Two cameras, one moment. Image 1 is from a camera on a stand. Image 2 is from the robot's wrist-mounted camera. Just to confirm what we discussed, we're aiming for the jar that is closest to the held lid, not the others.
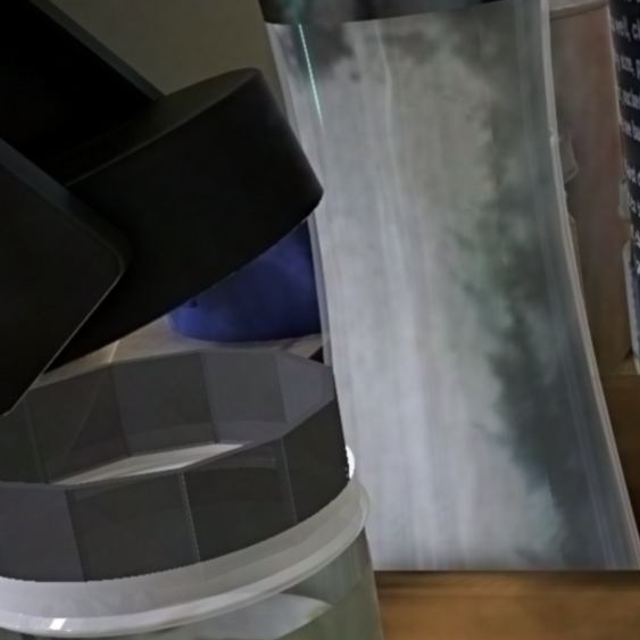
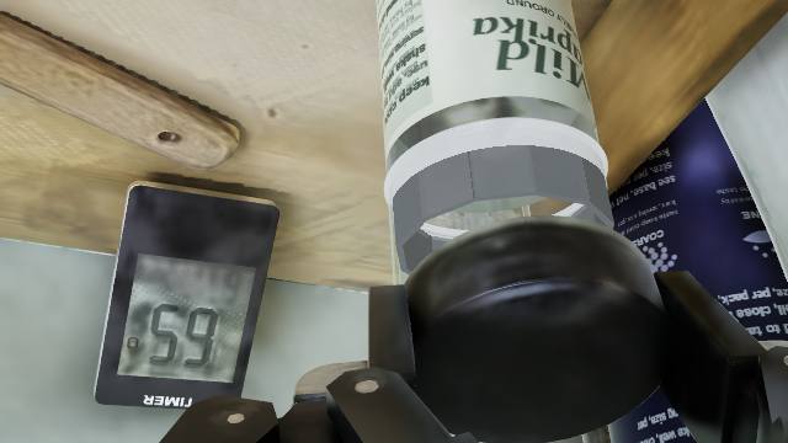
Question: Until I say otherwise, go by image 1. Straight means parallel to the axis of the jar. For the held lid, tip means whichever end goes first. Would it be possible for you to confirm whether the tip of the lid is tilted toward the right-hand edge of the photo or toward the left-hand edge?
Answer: It is tilted toward the right-hand edge.

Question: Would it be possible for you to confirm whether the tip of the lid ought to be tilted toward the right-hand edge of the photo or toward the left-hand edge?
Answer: It ought to be tilted toward the left-hand edge.

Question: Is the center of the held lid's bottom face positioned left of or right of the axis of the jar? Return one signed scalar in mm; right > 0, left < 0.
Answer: 0.5

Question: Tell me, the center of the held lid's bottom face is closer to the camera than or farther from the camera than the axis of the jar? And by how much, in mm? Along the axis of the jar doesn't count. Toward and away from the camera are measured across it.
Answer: 2.4 mm farther
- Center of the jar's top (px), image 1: (141, 411)
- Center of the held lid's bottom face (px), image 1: (121, 291)
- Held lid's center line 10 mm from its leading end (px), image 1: (77, 213)
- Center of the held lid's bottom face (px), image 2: (524, 308)
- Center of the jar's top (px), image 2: (503, 248)
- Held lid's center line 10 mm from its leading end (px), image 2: (533, 347)
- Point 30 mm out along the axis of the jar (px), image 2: (523, 387)
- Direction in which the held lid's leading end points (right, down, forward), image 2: [-0.05, -0.68, 0.73]
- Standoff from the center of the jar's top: 13.8 mm
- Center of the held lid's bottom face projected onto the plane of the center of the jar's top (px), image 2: (515, 247)
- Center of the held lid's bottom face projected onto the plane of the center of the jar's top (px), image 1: (144, 404)
